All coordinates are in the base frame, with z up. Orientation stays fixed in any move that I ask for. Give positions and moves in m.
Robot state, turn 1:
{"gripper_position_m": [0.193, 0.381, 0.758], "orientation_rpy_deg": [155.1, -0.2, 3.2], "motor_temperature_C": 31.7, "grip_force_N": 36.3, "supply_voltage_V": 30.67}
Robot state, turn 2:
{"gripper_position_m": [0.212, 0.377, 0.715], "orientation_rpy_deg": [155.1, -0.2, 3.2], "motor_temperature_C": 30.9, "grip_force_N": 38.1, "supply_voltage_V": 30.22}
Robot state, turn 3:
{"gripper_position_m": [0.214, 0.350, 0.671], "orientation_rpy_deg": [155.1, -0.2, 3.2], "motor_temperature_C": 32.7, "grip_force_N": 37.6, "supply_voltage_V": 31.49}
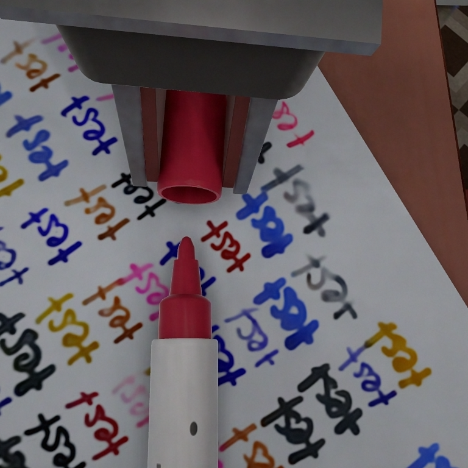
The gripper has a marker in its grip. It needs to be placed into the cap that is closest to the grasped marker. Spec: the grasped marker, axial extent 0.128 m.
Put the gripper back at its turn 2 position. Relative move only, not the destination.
[-0.002, 0.027, 0.044]
